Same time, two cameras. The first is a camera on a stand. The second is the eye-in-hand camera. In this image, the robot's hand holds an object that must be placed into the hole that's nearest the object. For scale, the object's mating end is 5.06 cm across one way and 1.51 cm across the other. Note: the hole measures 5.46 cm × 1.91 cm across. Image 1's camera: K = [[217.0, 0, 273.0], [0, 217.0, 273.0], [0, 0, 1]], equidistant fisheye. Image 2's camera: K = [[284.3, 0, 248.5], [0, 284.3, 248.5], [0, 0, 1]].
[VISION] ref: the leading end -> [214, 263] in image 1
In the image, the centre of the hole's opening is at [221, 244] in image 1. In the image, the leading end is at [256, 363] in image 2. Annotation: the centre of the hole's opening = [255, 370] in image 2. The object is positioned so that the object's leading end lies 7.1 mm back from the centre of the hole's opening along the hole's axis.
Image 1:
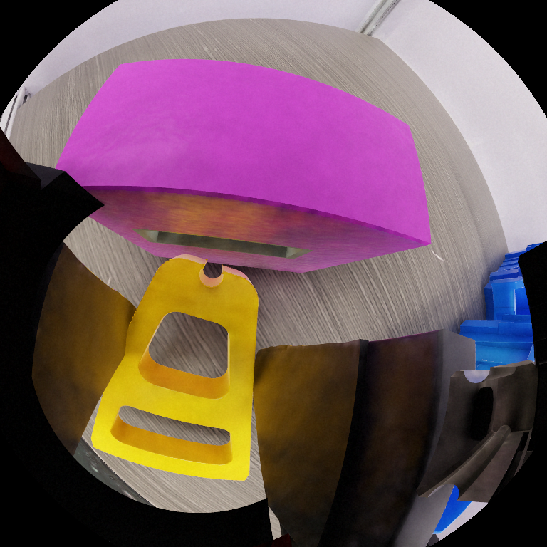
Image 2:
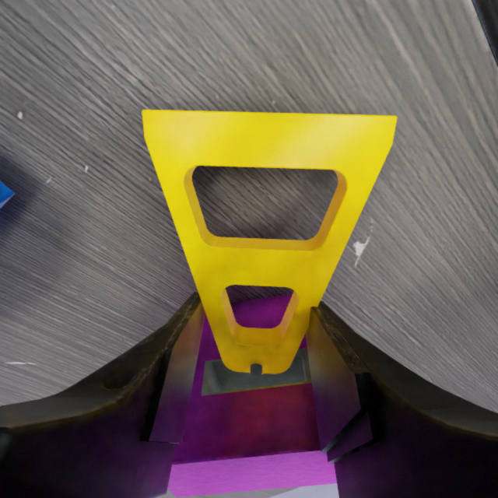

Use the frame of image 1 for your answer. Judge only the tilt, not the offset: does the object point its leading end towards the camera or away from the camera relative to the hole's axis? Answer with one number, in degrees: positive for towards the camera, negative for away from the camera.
14
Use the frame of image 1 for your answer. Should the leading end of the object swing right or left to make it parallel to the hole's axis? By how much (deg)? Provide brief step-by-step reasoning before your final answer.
Leading end at [214, 263]
50 mm back along its center line: [183, 377]
If it were straight, that would be at [206, 397]
The difference has a component of 24.6 px left
At about 2.48 px/mm, that's 24.6 / 2.48 = 9.9 mm
Its rear end leans asin(9.9 / 50) = 11° that way, so its leading end points right
So: 11° left
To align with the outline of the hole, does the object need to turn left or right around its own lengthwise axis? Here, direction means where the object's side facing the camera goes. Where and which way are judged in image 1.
left
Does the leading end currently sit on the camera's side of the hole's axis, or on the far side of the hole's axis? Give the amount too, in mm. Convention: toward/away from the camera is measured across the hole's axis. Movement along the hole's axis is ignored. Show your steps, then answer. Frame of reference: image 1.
Image 1: leading end at [214, 263], hole at [221, 244]
Image 2: leading end at [256, 363], hole at [255, 370]
Let g be the gap along the axis, d the offset away from image 1's camera, and s the offset to the right in image 1
s ≈ -1.5 mm
In image 1 it looks 6.9 mm out along the axis: 0.98 g + 0.21 d = 6.9
In image 2 it looks 3.4 mm out along the axis: 0.55 g + 0.81 d + 0.21 s = 3.4
Solving: g = 7.1 mm, d = -0.2 mm
So: 0.2 mm to the camera's side
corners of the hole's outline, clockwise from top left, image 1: [140, 229], [303, 249], [286, 257], [156, 242]
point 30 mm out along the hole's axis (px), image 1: [213, 328]
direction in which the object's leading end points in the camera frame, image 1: [0.34, -0.94, -0.08]
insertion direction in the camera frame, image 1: [0.09, -0.99, 0.10]
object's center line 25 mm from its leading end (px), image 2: [258, 325]
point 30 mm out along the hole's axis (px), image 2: [245, 337]
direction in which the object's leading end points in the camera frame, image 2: [-0.03, 0.93, 0.36]
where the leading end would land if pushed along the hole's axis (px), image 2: [258, 371]
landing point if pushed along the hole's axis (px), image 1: [217, 243]
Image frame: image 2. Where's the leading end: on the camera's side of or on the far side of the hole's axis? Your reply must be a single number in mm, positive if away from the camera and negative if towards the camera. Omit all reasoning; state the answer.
-0.6
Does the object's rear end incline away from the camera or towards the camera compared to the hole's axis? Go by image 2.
away
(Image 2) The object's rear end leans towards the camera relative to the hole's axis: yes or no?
no
